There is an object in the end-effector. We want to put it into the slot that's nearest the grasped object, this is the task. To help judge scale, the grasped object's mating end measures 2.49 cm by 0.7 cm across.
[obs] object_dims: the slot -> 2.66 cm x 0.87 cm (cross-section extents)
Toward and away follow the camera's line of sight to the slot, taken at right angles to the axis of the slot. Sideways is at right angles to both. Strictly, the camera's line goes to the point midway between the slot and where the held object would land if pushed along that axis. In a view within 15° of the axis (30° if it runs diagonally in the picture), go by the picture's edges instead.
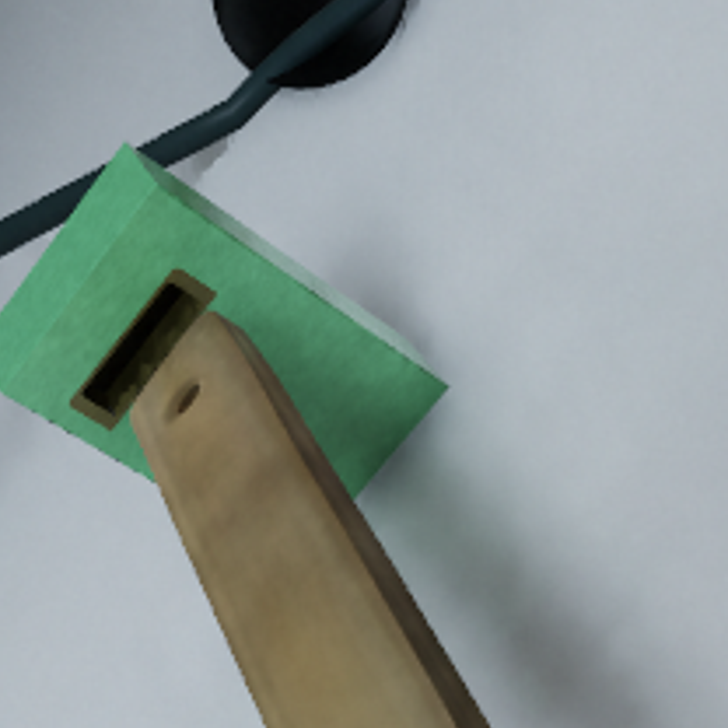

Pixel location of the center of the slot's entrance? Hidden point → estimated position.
(141, 349)
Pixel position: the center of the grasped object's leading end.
(179, 366)
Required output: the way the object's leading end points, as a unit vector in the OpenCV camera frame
[-0.15, -0.41, 0.90]
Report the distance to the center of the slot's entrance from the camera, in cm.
30.2 cm
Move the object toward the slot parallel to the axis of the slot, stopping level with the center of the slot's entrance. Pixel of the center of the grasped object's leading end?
(167, 345)
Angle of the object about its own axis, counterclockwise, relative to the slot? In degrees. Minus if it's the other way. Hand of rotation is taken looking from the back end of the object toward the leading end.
+1
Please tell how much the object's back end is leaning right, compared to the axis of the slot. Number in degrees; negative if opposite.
-1
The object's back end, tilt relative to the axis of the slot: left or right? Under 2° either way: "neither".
neither
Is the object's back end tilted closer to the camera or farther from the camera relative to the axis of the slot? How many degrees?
Closer, 7°
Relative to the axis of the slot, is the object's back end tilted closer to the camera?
Yes
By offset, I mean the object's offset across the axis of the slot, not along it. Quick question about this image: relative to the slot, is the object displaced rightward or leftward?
It's displaced rightward.
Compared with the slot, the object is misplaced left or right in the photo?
Right
